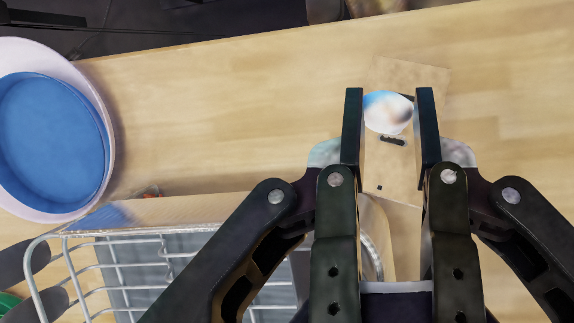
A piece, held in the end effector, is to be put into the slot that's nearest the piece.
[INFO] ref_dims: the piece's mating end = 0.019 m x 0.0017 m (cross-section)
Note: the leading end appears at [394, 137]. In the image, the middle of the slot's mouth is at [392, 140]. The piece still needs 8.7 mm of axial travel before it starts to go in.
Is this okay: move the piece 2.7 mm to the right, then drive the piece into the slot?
Not yet. That move goes the wrong way. Swing the piece's back end 8.4° toward the top of the picture, pivoting on its leading end. Twist it 7.9° clockwise, as seen from its back end. Shift the piece 2.7 mm to the left. Then slide it straight in.

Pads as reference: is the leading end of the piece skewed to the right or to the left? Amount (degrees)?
4.0° right

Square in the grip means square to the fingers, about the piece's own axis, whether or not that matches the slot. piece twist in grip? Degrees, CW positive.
+7.5°

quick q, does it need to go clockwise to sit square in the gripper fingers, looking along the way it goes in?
no

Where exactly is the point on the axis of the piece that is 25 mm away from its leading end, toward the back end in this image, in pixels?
[393, 134]

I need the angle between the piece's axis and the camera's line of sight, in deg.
5.7

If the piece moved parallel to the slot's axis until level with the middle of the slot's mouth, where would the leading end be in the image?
[395, 140]

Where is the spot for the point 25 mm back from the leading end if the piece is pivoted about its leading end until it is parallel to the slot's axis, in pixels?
[392, 129]

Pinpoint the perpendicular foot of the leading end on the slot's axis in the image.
[391, 138]
